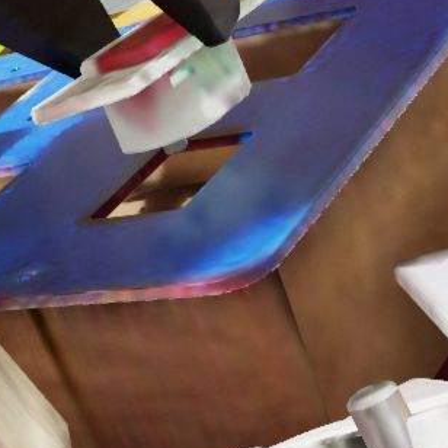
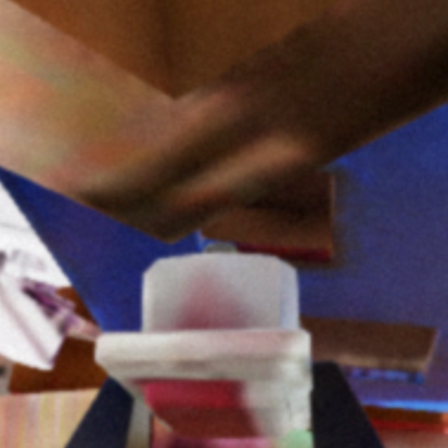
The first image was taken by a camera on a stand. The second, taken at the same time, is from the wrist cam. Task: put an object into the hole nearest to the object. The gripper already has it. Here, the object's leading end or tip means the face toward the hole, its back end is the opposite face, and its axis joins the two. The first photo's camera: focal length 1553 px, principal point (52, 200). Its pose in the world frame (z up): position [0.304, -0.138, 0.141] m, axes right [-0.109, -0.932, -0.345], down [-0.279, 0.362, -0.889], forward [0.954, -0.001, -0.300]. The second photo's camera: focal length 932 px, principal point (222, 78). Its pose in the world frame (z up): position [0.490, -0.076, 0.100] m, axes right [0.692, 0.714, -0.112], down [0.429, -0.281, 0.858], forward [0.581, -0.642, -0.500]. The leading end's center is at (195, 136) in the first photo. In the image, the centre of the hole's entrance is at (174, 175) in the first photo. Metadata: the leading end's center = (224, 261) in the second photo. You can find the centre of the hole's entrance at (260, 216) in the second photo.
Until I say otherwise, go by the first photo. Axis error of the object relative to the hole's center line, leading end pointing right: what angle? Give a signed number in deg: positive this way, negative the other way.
4
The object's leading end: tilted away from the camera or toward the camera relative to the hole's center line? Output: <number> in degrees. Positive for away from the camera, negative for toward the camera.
-6
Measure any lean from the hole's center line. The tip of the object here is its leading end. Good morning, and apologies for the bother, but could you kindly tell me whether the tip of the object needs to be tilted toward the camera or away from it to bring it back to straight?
Away
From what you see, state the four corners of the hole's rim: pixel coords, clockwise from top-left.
(88, 220), (167, 145), (257, 131), (181, 208)
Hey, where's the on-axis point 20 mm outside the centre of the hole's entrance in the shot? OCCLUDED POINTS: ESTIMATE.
(138, 76)
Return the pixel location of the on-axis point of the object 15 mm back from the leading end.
(163, 61)
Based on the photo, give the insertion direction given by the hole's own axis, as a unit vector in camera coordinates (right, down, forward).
[0.35, 0.89, 0.30]
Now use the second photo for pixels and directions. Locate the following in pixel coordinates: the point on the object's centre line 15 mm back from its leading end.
(225, 370)
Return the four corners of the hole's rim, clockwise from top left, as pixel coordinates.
(173, 161), (333, 171), (331, 261), (202, 252)
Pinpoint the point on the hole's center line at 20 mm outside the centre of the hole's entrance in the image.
(246, 360)
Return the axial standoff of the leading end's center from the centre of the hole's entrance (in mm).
6
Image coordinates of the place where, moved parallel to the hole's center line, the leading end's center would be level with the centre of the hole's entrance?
(228, 224)
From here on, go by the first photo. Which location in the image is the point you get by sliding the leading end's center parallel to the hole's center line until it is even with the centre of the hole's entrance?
(205, 163)
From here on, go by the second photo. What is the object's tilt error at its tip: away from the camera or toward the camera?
The tip is off by 2° toward the camera.
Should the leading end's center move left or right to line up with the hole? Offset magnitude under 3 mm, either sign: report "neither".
Right
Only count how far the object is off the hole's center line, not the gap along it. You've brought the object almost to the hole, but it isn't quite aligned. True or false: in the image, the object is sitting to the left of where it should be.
True
